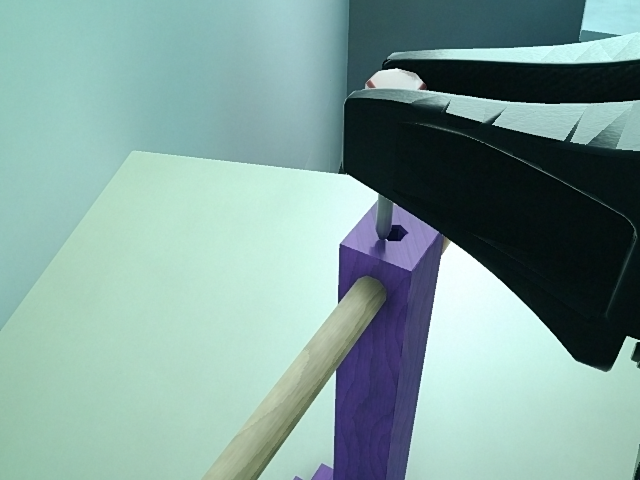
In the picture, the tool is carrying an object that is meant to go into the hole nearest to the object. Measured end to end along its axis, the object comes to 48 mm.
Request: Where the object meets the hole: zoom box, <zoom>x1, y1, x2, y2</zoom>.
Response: <zoom>320, 200, 420, 300</zoom>
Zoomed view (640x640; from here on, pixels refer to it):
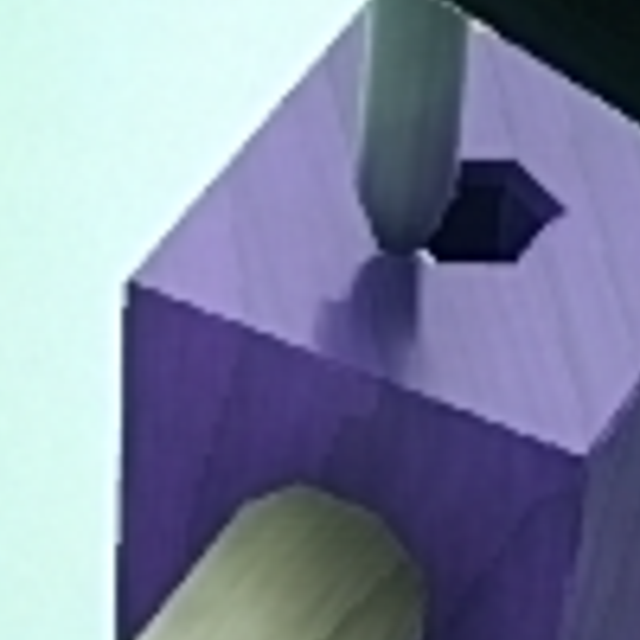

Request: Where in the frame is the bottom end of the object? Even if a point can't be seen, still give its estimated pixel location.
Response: (399, 243)

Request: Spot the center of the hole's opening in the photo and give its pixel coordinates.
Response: (473, 211)

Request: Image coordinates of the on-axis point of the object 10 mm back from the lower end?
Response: (415, 63)

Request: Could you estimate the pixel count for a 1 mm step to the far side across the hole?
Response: 14.8

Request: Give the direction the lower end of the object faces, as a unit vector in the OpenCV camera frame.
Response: [-0.01, 0.75, 0.66]

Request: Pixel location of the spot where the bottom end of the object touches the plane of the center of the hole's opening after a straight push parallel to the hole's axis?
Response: (399, 251)

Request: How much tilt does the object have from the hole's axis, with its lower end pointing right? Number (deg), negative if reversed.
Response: 0

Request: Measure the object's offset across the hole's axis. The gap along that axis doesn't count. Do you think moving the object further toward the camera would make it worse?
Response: Yes

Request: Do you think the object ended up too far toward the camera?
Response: Yes

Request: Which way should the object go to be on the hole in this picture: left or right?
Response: right

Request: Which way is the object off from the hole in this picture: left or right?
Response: left

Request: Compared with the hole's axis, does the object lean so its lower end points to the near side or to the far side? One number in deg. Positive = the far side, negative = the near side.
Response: 0

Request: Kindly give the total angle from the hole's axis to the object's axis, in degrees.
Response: 1 degree

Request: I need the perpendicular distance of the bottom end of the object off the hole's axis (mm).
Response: 4.4 mm
